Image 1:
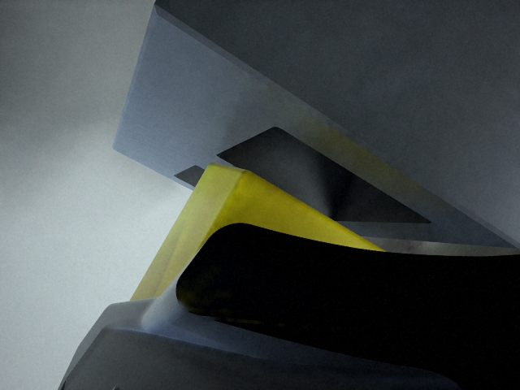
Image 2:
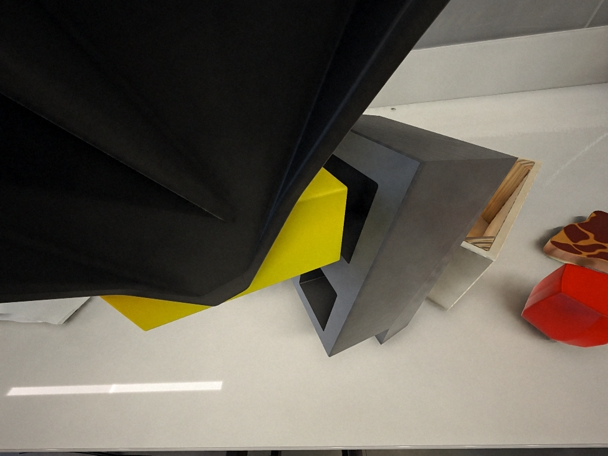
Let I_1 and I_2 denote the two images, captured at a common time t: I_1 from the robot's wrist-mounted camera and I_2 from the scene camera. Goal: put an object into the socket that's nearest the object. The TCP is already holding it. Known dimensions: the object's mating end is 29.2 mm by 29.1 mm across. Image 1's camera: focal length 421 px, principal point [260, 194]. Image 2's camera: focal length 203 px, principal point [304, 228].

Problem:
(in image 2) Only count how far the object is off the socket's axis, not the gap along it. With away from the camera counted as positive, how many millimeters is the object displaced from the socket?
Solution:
2 mm
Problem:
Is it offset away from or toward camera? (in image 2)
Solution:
Away
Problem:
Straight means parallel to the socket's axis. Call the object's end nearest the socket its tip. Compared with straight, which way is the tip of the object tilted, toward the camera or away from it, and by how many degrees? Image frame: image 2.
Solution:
Toward the camera, 7°
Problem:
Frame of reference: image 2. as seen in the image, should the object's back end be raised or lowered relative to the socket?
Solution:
it should be raised.
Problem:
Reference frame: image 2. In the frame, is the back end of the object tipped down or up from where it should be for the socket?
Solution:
down
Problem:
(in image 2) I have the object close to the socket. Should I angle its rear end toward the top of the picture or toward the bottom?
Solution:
Top
